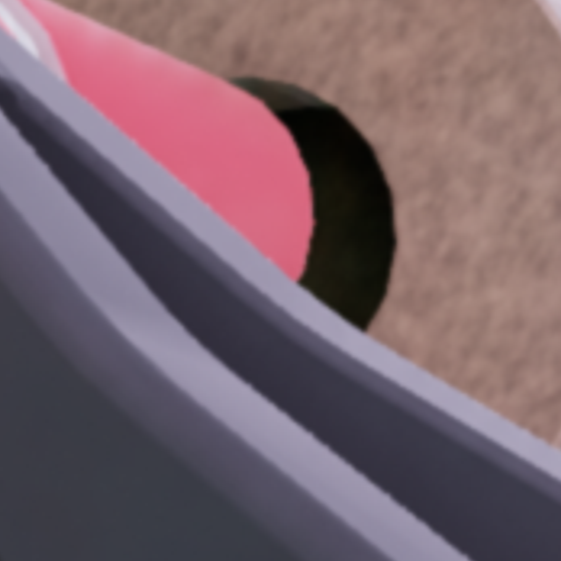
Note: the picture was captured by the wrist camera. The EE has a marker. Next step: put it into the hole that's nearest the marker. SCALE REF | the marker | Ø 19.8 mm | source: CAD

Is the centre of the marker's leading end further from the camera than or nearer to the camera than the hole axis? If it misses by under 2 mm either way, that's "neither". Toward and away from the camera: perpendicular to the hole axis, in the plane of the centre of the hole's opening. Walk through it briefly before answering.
Leading end at [177, 220], hole at [237, 239]
Gap along the axis ≈ 22.1 mm
Pushed straight in, it lands at [282, 252]
Its miss has a component of 46.8 px nearer to the camera
Scale that way ≈ 12.53 px/mm
Offset = 46.8 / 12.53 = 3.7 mm
Answer: nearer
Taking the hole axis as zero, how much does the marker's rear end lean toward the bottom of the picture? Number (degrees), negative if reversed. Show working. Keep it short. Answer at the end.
Leading end at [177, 220]
10 mm back along its center line: [124, 204]
If it were straight, that would be at [122, 203]
The difference has a component of 0.1 px toward the top of the picture
At about 15.41 px/mm, that's 0.1 / 15.41 = 0.0 mm
Its rear end leans asin(0.0 / 10) = 0° that way
Answer: 0
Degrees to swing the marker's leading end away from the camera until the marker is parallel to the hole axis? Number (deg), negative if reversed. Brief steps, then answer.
If it were straight, the marker would be seen about 22° from end-on
It's seen about 21° from end-on
Its rear end leans 22 - 21 = 1° nearer to the camera, so its leading end points further from the camera
Answer: -1
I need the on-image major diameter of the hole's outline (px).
327 px
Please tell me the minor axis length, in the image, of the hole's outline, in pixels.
305 px
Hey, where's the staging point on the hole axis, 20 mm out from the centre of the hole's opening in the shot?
[139, 209]
